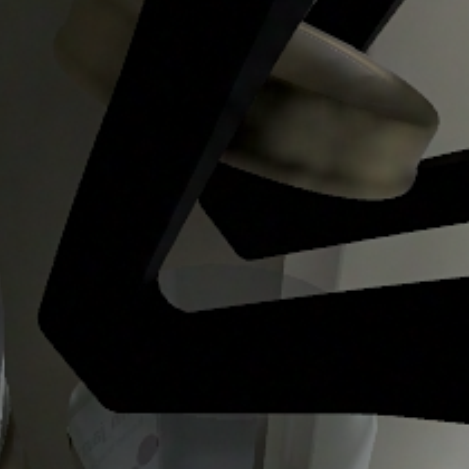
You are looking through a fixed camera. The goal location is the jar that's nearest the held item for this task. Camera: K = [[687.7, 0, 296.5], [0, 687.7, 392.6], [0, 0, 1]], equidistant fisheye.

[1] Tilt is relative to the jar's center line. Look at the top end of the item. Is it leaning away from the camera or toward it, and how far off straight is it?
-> Toward the camera, 2 degrees
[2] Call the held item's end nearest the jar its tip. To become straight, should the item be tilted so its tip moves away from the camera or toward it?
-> It should be tilted so its tip moves toward the camera.
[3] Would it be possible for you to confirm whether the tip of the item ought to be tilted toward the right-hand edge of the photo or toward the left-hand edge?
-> It ought to be tilted toward the right-hand edge.
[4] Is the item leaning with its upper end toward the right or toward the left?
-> Its upper end is leaning toward the right.
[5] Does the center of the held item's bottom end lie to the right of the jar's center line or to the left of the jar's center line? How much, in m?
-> 0.000 m
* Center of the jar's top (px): (227, 328)
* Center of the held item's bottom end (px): (238, 99)
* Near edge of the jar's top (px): (222, 419)
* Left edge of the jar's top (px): (88, 322)
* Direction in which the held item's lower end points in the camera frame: [-0.41, 0.71, 0.57]
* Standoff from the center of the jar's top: 0.034 m
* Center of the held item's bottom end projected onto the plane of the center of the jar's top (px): (224, 327)
